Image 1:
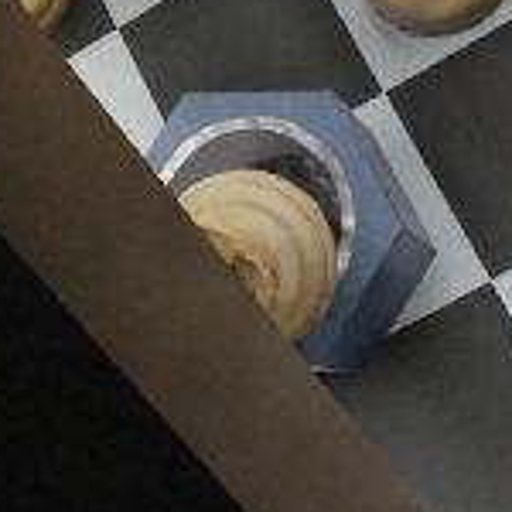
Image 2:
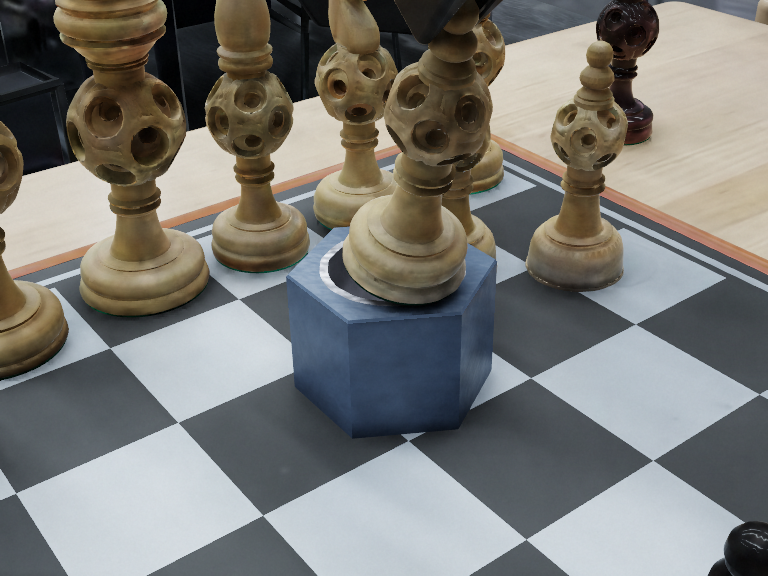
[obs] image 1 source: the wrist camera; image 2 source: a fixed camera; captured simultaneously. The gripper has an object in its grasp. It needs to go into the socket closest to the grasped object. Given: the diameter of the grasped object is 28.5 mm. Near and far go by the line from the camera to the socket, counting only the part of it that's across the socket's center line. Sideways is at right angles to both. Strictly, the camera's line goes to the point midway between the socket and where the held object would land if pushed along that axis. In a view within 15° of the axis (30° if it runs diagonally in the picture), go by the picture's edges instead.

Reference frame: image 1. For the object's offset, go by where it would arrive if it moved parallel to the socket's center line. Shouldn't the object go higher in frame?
Yes
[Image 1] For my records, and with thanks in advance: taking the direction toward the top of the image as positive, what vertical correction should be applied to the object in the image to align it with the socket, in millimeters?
+5.6 mm
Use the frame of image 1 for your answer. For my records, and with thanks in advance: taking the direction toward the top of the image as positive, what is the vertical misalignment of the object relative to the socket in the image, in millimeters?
-5.6 mm
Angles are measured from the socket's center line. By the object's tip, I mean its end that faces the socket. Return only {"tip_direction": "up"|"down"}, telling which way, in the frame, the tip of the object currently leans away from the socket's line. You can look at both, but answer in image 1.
{"tip_direction": "up"}
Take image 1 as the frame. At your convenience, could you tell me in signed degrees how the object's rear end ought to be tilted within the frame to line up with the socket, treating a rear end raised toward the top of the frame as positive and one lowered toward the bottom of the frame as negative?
+10°
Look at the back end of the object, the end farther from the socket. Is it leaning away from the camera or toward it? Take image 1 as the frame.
Toward it
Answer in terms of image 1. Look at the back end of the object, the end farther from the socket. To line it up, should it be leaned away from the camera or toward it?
Away
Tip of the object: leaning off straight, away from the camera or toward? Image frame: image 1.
Away
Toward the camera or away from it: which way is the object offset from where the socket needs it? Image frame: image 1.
Toward
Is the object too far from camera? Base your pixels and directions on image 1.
No
